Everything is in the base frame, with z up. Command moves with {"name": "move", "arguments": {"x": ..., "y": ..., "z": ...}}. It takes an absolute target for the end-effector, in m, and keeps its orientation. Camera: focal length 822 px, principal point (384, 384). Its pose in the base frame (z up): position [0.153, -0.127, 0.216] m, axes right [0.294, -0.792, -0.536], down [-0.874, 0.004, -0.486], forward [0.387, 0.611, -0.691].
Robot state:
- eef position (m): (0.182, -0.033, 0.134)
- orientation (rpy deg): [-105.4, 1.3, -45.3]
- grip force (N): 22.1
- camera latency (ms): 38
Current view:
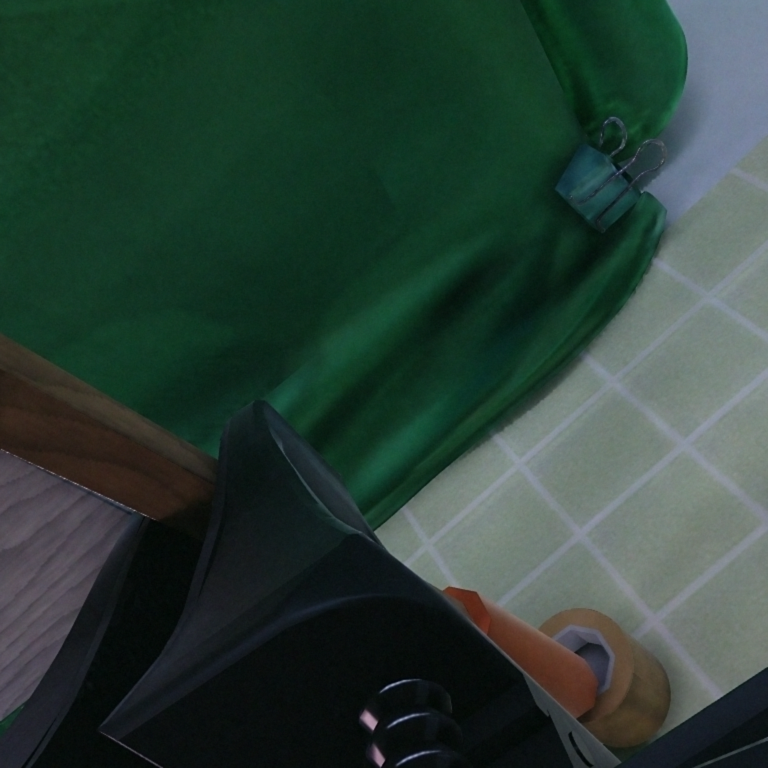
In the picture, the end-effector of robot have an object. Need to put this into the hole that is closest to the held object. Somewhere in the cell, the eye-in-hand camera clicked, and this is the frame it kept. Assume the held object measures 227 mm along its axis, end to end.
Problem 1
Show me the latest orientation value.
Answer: [-105.4, 1.3, -45.3]
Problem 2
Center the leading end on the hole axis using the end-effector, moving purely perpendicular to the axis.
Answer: {"name": "move", "arguments": {"x": 0.189, "y": -0.032, "z": 0.134}}
